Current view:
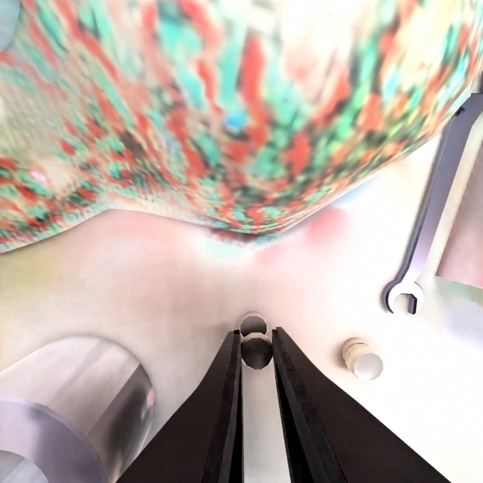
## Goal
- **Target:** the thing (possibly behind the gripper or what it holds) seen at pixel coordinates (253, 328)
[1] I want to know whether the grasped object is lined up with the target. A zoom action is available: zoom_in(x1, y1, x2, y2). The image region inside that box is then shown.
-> zoom_in(210, 300, 310, 400)
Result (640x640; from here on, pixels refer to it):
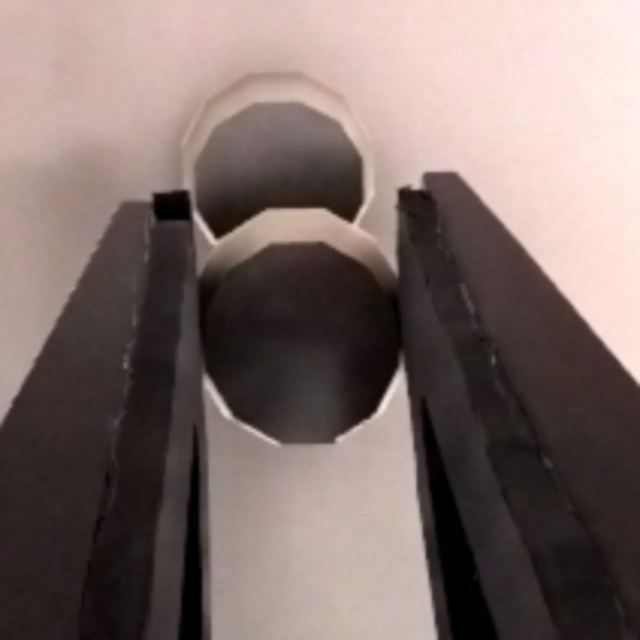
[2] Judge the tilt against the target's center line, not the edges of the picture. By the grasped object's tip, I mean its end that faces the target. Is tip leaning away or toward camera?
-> away
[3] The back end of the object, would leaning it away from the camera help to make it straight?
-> Yes
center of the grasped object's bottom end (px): [298, 311]
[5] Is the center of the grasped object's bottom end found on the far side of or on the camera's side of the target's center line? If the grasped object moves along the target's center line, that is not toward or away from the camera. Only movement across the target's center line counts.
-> far side
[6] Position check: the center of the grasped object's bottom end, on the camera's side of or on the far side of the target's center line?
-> far side
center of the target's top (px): [279, 184]
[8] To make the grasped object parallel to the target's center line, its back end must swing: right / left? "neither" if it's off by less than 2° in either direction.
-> neither
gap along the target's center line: 9 mm
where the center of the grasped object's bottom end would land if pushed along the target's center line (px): [290, 245]
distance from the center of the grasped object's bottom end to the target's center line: 5 mm
